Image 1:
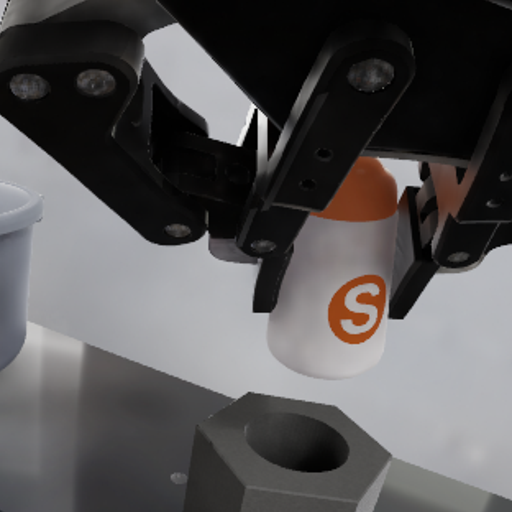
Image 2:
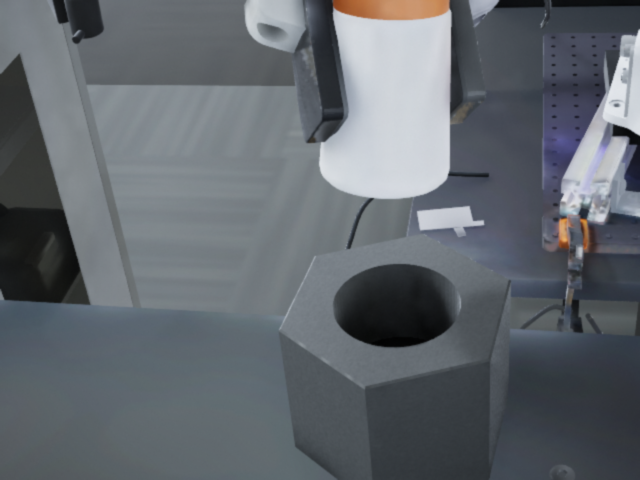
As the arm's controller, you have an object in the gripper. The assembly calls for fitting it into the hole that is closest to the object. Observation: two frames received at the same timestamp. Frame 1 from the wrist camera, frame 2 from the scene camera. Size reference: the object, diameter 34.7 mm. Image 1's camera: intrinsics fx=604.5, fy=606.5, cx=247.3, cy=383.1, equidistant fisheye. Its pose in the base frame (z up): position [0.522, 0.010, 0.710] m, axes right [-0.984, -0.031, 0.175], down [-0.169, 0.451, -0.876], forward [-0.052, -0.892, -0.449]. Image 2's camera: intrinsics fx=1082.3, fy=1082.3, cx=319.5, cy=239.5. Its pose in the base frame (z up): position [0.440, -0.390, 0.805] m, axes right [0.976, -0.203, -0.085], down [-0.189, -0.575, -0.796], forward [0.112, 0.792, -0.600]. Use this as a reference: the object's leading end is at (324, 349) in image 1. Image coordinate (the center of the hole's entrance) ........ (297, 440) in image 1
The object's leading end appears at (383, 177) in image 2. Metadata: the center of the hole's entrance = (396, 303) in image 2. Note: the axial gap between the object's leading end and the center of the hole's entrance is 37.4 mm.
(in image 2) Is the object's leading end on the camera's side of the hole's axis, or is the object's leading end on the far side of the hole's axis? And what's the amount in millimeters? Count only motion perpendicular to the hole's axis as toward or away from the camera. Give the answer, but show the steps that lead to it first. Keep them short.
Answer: Image 2: bottom at (383, 177), hole at (396, 303)
Image 1: bottom at (324, 349), hole at (297, 440)
Let g be the gap along the axis, d the offset away from image 2's camera, and s the offset to the right in image 2
s ≈ -1.5 mm
In image 2 it looks 33.9 mm out along the axis: 0.76 g + 0.65 d = 33.9
In image 1 it looks 27.8 mm out along the axis: 0.86 g - 0.51 d + 0.02 s = 27.8
Solving: g = 37.4 mm, d = 8.5 mm
=> Far side, 8.5 mm

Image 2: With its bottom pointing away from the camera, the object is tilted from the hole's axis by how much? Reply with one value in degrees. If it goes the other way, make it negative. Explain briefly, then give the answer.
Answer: If it were straight, the object would be seen about 56° from end-on
It's seen about 68° from end-on
Its tail end leans 68 - 56 = 12° away from the camera, so its bottom points towards the camera
=> -12

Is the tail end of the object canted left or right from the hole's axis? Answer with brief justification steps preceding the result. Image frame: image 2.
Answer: Bottom at (383, 177)
30 mm back along its center line: (388, 69)
If it were straight, that would be at (377, 79)
The difference has a component of 11.0 px right
At about 3.94 px/mm, that's 11.0 / 3.94 = 2.8 mm
Its tail end leans asin(2.8 / 30) = 5° that way, so its bottom points left
=> Right
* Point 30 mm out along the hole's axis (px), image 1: (317, 360)
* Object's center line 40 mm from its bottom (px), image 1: (338, 222)
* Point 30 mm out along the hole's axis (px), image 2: (391, 218)
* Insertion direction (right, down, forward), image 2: [0.09, 0.80, 0.60]
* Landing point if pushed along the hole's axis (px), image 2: (390, 285)
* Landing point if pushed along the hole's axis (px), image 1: (297, 454)
